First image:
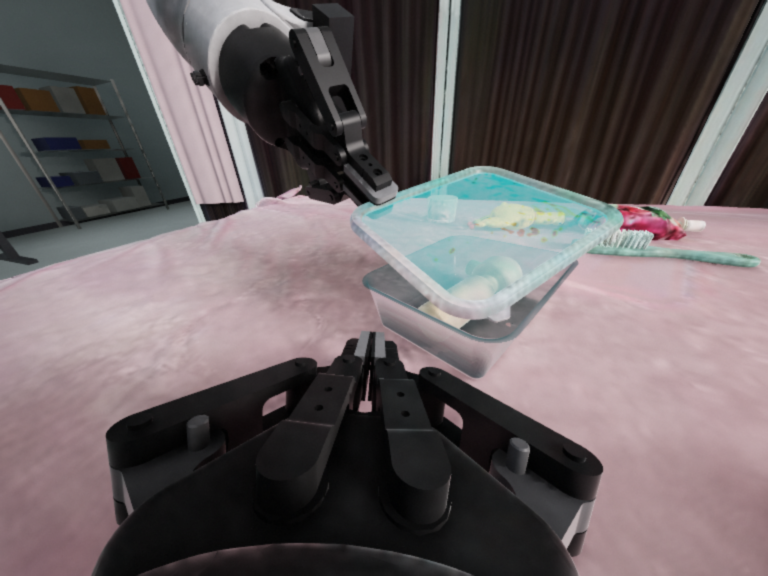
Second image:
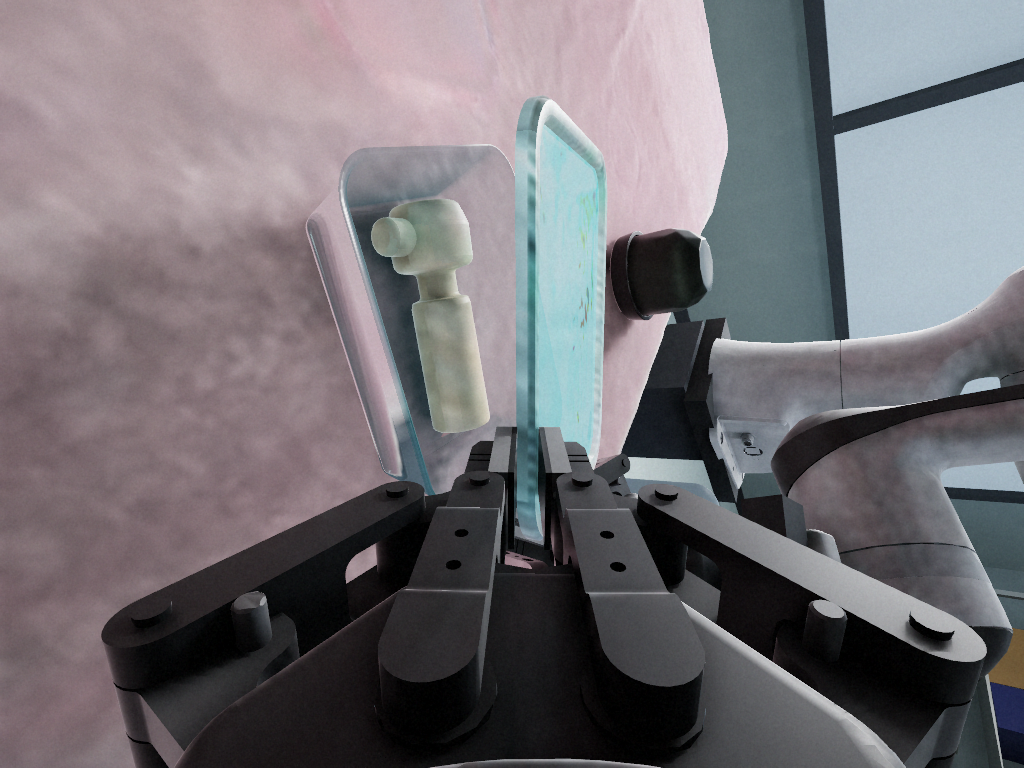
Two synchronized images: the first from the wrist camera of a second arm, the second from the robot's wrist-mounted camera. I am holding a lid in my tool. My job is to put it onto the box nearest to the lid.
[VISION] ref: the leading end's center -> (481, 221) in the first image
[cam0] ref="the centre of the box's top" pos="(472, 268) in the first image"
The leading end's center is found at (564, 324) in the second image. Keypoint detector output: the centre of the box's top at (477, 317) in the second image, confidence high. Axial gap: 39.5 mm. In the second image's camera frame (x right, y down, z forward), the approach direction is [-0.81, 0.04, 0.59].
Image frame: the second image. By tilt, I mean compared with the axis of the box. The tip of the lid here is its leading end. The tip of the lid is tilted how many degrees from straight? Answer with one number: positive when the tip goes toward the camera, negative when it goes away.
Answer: +14.0°

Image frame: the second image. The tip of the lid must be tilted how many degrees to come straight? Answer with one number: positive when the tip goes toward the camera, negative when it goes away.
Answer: -14.0°

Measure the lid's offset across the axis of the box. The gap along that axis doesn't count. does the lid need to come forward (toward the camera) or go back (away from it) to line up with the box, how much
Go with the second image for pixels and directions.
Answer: forward, 7 mm

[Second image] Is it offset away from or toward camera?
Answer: Away

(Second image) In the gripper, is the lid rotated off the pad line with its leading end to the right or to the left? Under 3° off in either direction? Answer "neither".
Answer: Left

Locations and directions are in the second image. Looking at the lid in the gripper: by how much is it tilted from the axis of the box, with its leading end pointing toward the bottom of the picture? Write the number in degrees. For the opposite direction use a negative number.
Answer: -8.1

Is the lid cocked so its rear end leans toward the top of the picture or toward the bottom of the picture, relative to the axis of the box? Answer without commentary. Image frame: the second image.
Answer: Down

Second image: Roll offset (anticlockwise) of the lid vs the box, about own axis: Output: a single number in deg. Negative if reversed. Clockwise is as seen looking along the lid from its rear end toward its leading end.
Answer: -8.0
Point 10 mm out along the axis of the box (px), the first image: (474, 256)
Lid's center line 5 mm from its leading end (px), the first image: (482, 214)
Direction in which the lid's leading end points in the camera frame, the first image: [0.01, 0.70, 0.71]
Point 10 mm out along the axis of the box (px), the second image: (495, 315)
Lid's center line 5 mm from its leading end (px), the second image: (576, 325)
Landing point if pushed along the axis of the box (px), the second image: (490, 334)
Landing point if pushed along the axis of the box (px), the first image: (473, 274)
